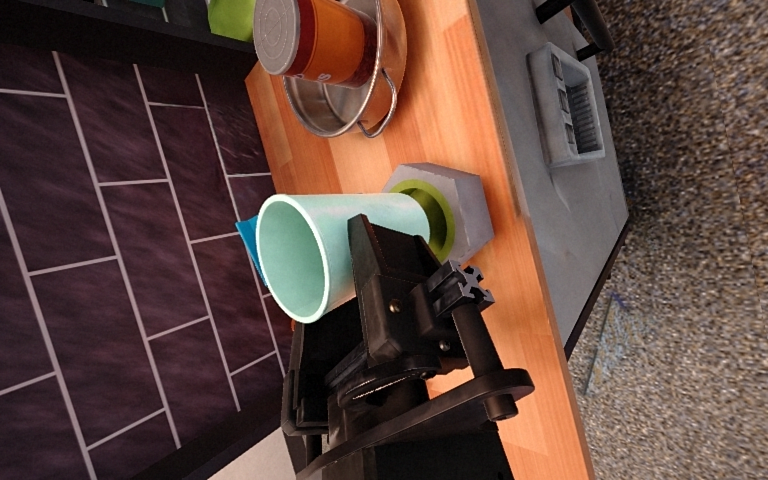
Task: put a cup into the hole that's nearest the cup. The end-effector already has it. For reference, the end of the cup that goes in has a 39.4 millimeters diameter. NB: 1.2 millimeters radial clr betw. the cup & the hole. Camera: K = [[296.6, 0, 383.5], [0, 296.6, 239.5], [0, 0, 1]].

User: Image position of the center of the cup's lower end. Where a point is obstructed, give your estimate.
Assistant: (401, 228)
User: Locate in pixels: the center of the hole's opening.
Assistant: (414, 225)
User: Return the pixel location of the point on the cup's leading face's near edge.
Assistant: (429, 220)
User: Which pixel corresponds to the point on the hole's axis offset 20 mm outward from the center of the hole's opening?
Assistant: (390, 232)
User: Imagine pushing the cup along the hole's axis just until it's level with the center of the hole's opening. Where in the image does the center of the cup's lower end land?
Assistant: (417, 223)
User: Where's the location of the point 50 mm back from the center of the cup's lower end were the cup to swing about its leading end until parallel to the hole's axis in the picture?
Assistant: (322, 252)
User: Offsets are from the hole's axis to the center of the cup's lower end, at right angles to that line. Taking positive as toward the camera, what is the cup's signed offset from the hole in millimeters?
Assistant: +2.4 mm
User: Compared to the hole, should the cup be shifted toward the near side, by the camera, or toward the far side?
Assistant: Toward the far side, 2.4 mm.
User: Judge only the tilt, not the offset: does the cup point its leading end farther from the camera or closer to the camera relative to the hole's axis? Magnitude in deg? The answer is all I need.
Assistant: Farther, 1°
